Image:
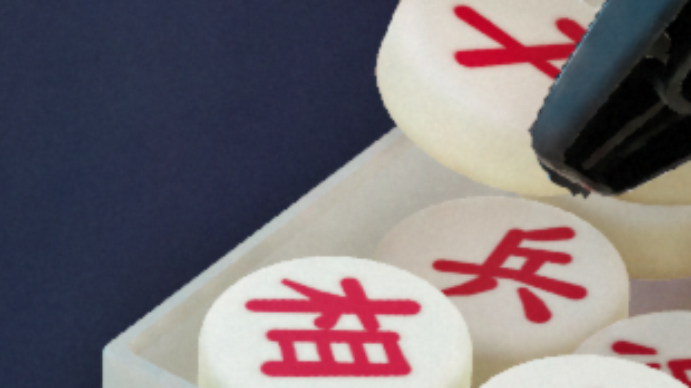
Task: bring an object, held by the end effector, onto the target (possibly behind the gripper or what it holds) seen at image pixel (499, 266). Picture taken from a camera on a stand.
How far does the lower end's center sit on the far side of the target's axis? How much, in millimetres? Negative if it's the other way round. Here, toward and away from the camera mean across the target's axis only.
2

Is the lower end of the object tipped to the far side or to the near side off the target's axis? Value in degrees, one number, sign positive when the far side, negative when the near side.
0

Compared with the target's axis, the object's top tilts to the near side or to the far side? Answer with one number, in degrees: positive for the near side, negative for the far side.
0
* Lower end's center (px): (496, 115)
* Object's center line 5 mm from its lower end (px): (513, 77)
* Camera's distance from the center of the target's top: 60.0 cm
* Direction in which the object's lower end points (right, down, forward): [-0.32, 0.74, 0.58]
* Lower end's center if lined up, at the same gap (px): (507, 129)
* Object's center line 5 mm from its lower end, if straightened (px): (499, 74)
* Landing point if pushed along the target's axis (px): (488, 252)
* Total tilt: 16°
